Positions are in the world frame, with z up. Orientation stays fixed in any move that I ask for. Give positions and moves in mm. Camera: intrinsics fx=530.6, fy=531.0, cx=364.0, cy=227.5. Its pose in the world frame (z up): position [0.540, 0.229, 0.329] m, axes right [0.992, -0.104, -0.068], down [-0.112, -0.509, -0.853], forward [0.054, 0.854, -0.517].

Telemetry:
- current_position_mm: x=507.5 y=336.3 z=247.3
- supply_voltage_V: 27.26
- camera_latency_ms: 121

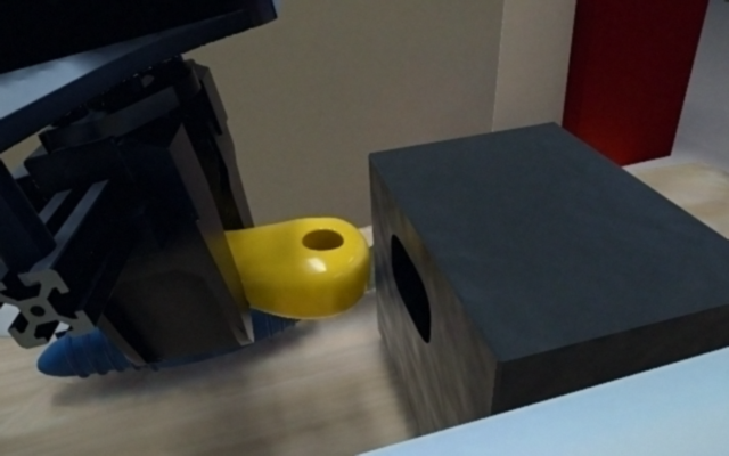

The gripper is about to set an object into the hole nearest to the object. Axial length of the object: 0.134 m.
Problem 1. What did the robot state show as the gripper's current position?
x=507.5 y=336.3 z=247.3

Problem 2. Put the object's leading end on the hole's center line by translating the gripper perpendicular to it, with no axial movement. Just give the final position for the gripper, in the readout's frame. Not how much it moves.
x=508.6 y=329.3 z=243.1

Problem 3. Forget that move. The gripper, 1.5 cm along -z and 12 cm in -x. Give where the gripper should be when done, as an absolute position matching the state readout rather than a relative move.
x=387.5 y=336.3 z=232.3
